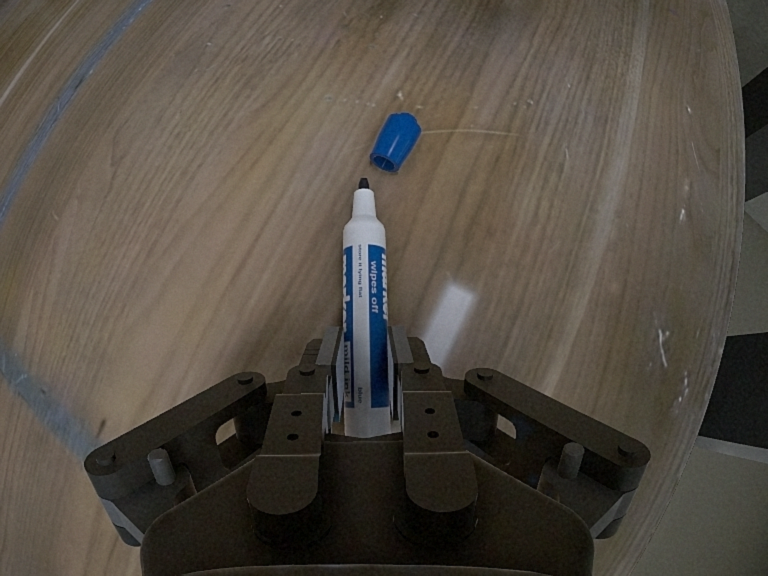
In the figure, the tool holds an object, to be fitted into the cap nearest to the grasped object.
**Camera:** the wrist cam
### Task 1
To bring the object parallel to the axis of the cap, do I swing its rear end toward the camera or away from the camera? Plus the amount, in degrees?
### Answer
Away, 10 degrees
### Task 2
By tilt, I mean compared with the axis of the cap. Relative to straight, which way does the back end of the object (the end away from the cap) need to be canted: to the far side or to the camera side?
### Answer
Far side
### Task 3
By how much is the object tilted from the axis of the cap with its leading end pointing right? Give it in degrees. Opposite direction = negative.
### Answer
-25
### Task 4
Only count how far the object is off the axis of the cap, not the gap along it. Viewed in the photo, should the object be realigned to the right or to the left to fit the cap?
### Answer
Right
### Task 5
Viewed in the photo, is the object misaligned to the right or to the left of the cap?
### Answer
Left
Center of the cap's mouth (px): (383, 163)
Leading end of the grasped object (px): (362, 176)
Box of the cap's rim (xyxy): [373, 156, 394, 169]
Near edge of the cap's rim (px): (386, 159)
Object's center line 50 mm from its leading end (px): (363, 283)
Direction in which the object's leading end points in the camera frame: [-0.02, -0.97, 0.22]
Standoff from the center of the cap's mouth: 11 mm
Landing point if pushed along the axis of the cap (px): (372, 158)
